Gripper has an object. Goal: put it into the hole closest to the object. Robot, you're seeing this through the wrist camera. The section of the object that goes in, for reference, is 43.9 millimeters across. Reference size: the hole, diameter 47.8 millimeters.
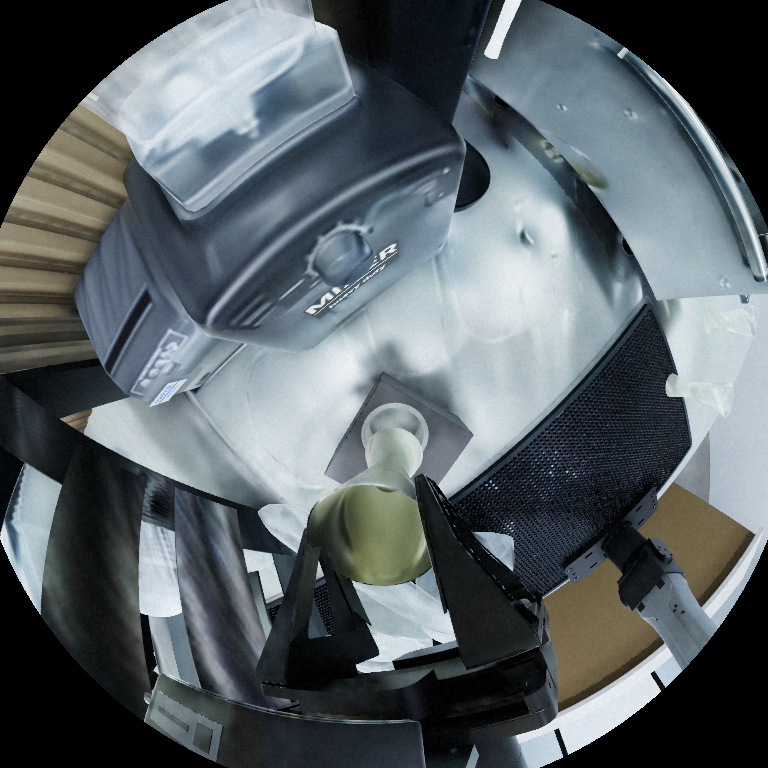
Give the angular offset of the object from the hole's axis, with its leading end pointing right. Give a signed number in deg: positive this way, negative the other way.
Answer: 6
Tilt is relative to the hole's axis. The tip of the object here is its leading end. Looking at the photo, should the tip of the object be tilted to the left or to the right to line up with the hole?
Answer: To the left.
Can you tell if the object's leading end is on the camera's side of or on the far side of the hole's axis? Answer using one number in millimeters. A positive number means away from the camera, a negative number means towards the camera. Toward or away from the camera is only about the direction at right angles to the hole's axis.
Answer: 7.3
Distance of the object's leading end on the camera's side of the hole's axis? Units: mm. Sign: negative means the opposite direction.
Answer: -7.3
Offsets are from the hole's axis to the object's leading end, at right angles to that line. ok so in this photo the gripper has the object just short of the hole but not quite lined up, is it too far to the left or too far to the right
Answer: too far to the left
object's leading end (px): [393, 454]
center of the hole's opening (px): [395, 435]
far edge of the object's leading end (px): [394, 480]
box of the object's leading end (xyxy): [365, 427, 422, 479]
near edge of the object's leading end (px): [392, 427]
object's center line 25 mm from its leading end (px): [390, 469]
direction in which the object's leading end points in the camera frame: [0.13, -0.17, 0.98]
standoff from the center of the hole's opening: 23.2 mm
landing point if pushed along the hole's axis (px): [393, 443]
